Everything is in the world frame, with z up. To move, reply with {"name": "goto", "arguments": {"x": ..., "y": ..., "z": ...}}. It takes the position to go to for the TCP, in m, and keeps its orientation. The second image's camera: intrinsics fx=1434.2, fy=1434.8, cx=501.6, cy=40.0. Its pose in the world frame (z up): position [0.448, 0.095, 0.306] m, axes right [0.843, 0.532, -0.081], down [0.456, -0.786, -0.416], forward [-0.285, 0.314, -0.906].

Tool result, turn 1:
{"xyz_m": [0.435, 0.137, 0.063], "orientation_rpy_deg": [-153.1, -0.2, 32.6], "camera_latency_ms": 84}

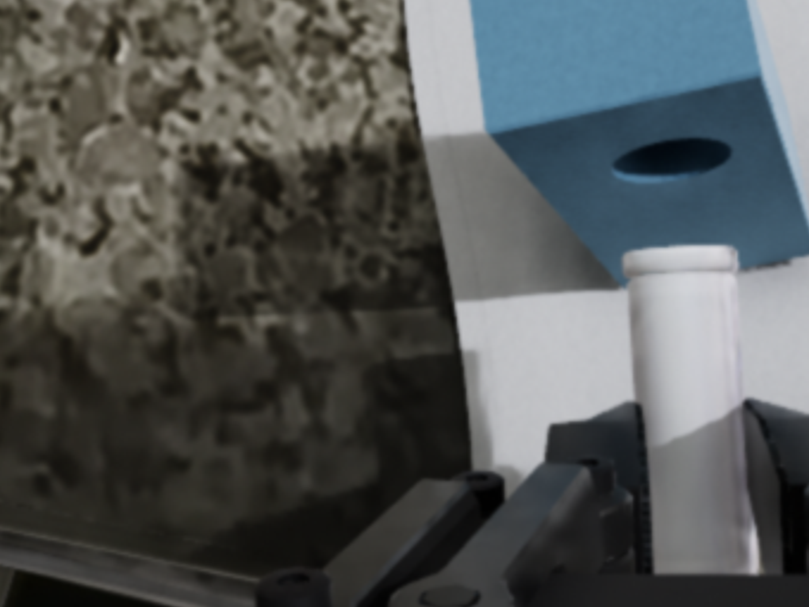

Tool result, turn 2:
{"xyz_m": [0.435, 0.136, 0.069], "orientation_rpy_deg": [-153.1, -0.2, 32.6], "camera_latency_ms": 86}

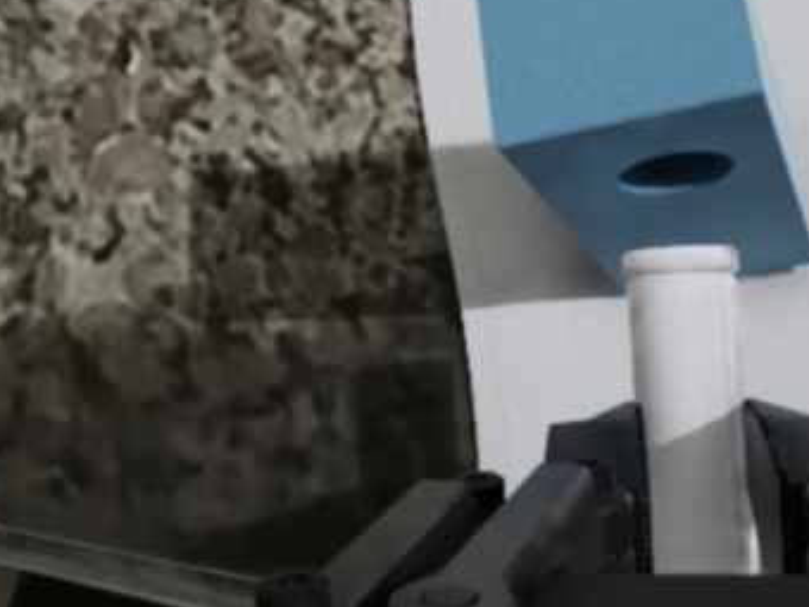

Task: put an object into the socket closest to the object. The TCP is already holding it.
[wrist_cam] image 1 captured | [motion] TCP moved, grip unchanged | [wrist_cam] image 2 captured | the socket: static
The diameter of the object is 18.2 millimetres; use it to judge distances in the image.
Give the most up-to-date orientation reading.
[-153.1, -0.2, 32.6]
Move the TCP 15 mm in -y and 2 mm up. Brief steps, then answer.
Now at [0.435, 0.136, 0.069]
Move by [0.000, -0.015, 0.002]
x: 0.435 + 0.000 = 0.435
y: 0.136 - 0.015 = 0.121
z: 0.069 + 0.002 = 0.071
=> {"name": "goto", "arguments": {"x": 0.435, "y": 0.121, "z": 0.071}}
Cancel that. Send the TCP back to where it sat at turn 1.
{"name": "goto", "arguments": {"x": 0.435, "y": 0.137, "z": 0.063}}
